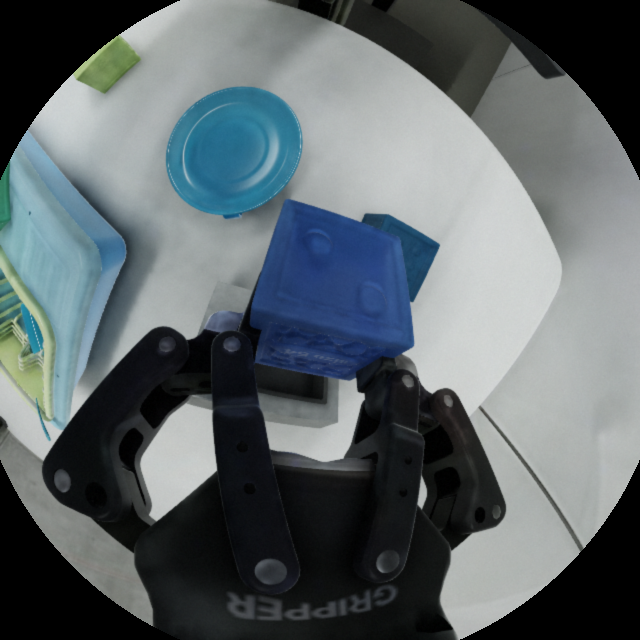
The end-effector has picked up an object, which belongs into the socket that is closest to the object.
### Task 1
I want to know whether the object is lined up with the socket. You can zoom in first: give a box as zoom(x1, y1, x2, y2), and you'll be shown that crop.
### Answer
zoom(160, 180, 430, 450)
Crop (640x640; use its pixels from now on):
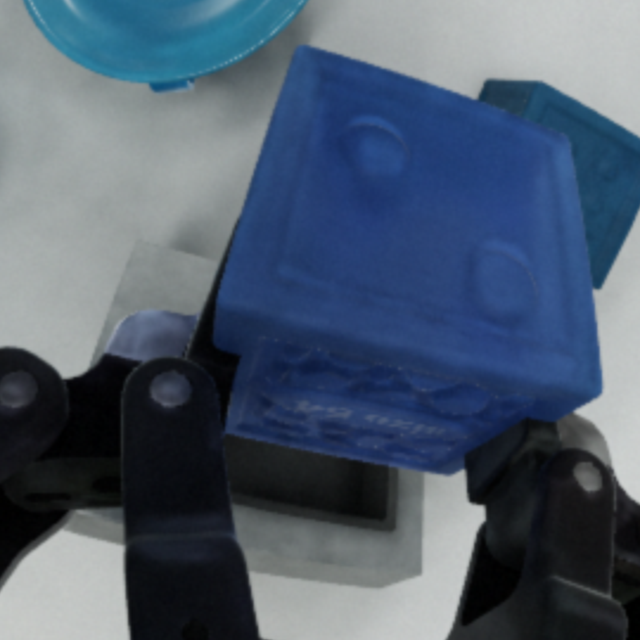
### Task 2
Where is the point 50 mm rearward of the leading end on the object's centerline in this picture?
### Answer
(433, 204)
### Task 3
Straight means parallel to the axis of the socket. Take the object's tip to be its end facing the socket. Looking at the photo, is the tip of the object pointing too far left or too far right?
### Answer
It's pointing too far right.
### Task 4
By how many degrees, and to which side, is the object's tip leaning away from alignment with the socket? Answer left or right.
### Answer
5 degrees, right
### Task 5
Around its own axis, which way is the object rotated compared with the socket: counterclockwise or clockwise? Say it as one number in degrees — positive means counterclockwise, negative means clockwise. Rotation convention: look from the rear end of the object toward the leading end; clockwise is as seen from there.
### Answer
0
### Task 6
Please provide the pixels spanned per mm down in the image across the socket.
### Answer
3.2
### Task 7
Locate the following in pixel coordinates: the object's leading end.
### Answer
(347, 342)
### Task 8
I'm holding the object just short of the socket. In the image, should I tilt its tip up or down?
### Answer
Down
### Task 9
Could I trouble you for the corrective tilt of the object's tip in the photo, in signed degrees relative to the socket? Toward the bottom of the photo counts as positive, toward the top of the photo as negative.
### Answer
+6°
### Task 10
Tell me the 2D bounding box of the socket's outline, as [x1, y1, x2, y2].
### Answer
[189, 309, 393, 521]
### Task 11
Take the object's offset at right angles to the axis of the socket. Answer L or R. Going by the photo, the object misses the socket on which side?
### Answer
L
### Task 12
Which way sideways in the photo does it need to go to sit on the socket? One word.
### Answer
right
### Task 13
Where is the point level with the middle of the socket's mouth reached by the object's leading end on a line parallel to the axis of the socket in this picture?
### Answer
(298, 413)
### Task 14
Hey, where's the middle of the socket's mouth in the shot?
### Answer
(302, 412)
